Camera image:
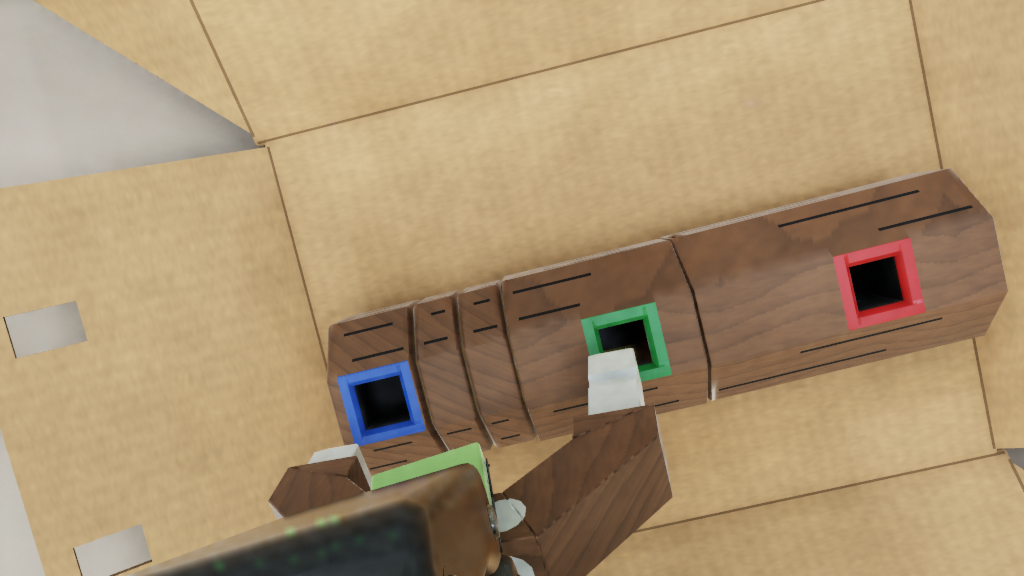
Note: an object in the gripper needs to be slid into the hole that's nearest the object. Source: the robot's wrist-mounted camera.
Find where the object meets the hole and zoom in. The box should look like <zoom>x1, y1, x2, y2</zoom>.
<zoom>470, 260, 690, 480</zoom>
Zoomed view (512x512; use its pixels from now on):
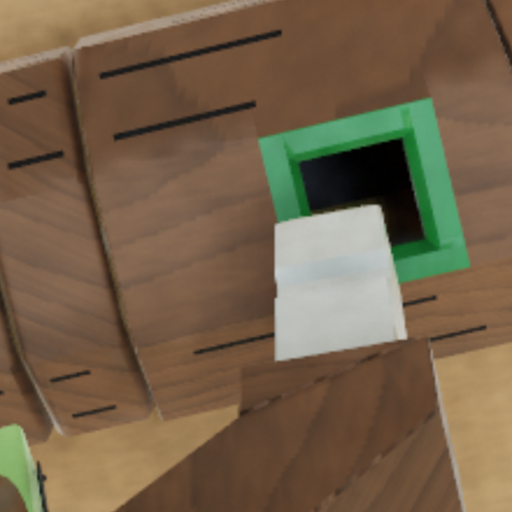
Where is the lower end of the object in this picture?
(336, 244)
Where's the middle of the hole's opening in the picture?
(363, 203)
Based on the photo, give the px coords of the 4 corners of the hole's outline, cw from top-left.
(292, 159), (408, 132), (434, 246), (319, 273)
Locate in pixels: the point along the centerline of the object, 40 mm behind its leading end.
(352, 457)
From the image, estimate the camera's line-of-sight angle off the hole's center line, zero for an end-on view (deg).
12°
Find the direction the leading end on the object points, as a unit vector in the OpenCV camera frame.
[0.10, -0.39, 0.91]
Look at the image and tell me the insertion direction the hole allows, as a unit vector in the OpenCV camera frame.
[0.04, -0.09, 0.99]
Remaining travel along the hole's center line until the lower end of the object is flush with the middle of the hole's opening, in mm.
Unclear when looking along the axis: about 0 to 22 mm. A look from the side would settle it.
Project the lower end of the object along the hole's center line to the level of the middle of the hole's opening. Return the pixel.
(329, 231)
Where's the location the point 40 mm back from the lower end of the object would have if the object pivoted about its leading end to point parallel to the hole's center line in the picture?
(383, 334)
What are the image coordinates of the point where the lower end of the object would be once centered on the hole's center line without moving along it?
(372, 215)
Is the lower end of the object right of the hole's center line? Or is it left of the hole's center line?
Left
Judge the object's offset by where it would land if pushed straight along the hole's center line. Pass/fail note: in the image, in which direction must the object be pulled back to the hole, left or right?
Right
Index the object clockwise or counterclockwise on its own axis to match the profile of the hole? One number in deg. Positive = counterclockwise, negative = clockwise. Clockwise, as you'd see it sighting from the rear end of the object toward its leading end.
0
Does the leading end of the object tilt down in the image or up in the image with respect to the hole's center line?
Up
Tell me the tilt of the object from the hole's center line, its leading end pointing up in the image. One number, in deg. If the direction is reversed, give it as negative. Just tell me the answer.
18
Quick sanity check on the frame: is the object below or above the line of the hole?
Below
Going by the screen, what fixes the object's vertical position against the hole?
Bring it higher
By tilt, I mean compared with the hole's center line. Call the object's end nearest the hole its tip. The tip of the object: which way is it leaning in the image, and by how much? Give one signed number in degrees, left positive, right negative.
-3°
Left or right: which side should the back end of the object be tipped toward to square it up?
Right
